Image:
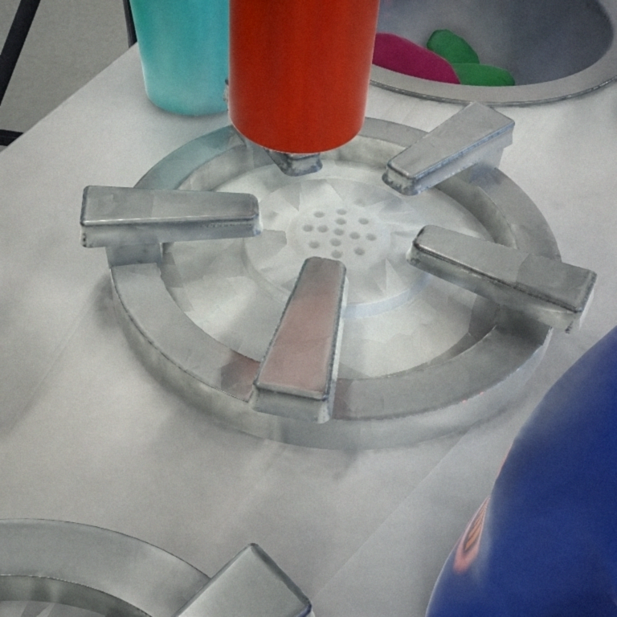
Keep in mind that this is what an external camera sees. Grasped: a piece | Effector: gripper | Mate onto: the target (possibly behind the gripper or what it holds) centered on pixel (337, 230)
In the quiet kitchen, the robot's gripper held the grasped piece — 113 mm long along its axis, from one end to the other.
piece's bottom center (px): (296, 115)
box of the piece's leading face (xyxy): [228, 79, 363, 156]
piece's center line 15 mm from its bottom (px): (300, 63)
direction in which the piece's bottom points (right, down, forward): [-0.07, 0.68, 0.73]
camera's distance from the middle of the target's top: 22.4 cm
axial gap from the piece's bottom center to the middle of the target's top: 34 mm
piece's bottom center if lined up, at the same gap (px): (348, 129)
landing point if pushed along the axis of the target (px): (291, 217)
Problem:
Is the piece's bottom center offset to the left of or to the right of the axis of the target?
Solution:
left
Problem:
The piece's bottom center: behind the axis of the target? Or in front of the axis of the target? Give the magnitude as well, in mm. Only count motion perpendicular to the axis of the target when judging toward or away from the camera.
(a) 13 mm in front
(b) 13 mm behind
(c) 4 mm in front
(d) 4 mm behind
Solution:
d
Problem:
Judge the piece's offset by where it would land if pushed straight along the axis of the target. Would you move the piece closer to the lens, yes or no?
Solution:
Yes
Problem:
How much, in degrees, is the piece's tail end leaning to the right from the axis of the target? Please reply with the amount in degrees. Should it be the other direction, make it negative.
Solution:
1
